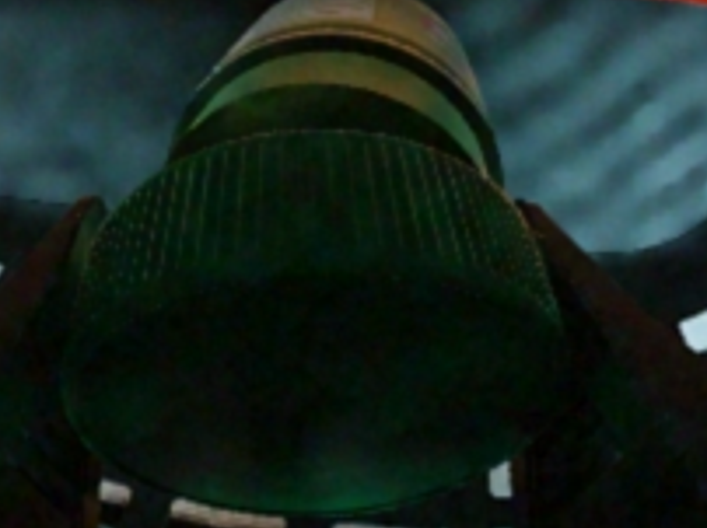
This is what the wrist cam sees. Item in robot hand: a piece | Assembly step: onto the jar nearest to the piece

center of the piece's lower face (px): [312, 315]
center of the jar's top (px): [321, 254]
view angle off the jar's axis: 35 deg
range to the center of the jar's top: 10.6 cm
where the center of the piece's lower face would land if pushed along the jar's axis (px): [324, 258]
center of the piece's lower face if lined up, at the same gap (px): [309, 310]
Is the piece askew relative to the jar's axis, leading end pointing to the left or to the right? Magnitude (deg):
11 deg left
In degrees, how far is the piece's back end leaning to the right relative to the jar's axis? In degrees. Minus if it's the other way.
+11
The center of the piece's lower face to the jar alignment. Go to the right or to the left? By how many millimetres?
1 mm left
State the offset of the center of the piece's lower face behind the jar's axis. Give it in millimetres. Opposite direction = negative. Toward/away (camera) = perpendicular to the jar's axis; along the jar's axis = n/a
+1
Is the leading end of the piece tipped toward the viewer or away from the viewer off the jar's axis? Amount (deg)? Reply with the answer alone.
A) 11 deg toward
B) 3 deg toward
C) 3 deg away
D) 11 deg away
A
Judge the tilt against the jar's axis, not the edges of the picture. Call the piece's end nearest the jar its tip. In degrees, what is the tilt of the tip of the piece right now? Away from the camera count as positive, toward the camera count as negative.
-11°
